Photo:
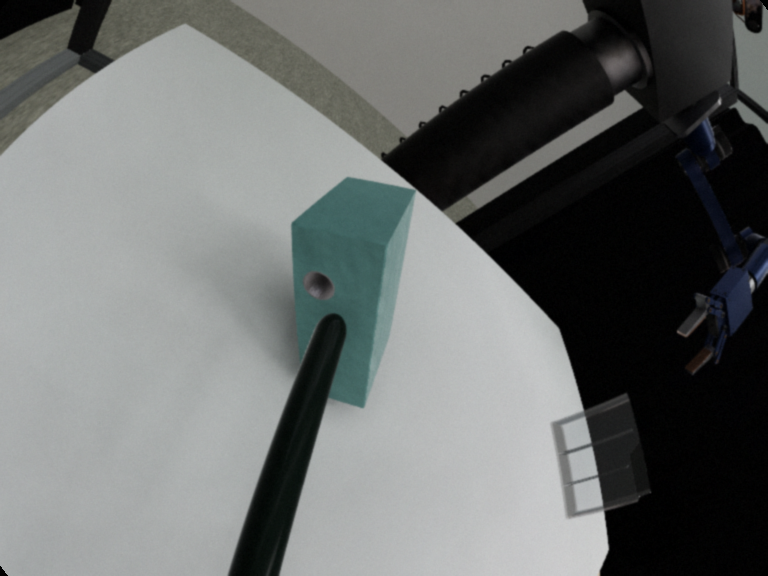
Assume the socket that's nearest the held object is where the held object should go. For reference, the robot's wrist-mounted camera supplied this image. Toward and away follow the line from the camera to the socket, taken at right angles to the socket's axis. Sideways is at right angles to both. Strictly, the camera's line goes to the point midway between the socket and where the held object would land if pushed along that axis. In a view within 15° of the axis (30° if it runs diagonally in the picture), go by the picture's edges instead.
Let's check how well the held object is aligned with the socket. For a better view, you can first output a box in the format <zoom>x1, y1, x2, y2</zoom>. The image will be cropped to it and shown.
<zoom>250, 240, 420, 410</zoom>
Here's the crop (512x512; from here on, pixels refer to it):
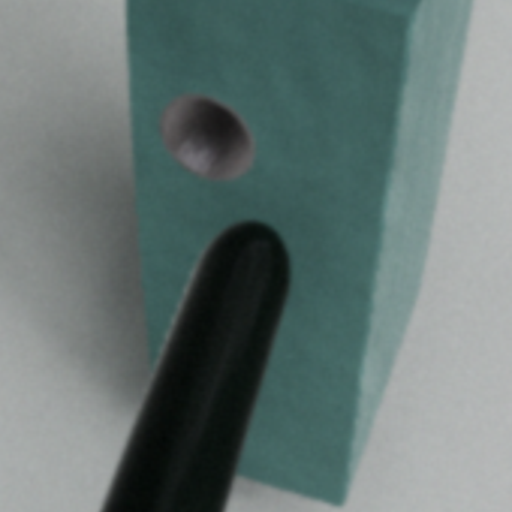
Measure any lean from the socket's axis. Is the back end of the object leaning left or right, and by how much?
Right, 7°
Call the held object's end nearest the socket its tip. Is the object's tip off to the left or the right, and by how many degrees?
The left, 7°
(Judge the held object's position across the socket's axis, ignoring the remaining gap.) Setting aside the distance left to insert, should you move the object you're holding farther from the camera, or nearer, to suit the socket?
Farther
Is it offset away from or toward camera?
Toward
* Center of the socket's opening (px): (206, 138)
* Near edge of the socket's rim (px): (224, 107)
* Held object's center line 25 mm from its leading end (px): (171, 486)
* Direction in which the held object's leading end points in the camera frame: [0.13, -0.60, 0.79]
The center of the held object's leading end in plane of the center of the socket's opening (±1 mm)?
No
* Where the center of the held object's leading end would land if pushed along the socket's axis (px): (303, 152)
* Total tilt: 7°
